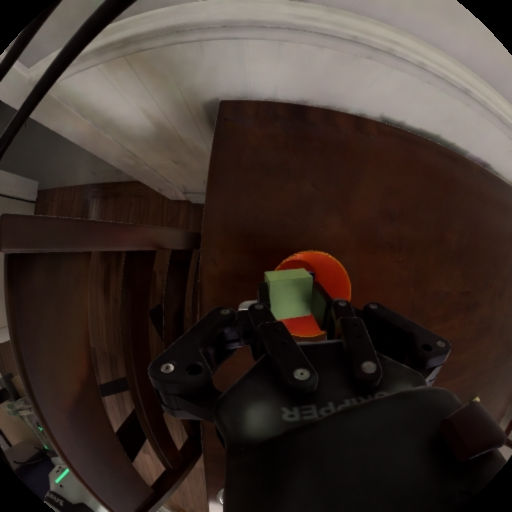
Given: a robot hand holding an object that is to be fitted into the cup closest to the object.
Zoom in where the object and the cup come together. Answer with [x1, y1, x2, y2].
[180, 210, 400, 430]
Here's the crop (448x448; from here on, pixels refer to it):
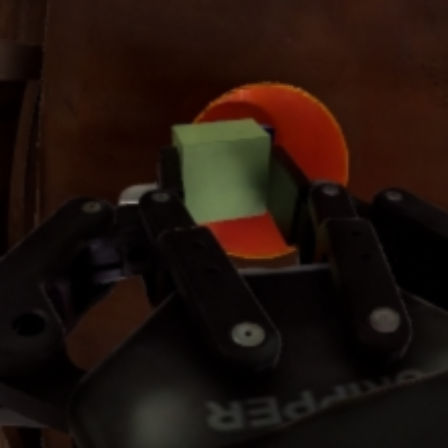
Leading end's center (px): [212, 160]
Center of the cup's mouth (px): [265, 173]
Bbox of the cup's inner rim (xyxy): [179, 86, 345, 255]
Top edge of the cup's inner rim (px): [267, 85]
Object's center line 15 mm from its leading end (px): [223, 177]
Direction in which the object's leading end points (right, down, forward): [-0.15, -0.26, 0.95]

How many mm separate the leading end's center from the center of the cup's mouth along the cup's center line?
Hard to tell from this far: about 0 to 16 mm. A closer look would help.
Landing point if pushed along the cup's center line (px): [209, 155]

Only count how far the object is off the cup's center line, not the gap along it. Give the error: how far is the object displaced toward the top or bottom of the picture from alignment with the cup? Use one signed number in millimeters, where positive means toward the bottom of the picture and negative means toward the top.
-8.1 mm

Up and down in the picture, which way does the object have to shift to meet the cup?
Down

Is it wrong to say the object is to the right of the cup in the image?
Yes

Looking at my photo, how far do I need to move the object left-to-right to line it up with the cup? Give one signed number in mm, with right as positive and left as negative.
+24.2 mm

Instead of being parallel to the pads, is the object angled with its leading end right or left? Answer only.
Left

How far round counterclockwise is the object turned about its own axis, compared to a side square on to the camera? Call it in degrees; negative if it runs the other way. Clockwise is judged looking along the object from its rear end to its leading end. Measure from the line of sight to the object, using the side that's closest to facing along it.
-31

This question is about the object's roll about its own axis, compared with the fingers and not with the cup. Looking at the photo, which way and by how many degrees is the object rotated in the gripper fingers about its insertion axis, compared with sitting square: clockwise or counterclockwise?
counterclockwise, 4°

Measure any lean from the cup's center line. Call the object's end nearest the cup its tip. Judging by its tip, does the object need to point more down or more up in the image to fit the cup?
down
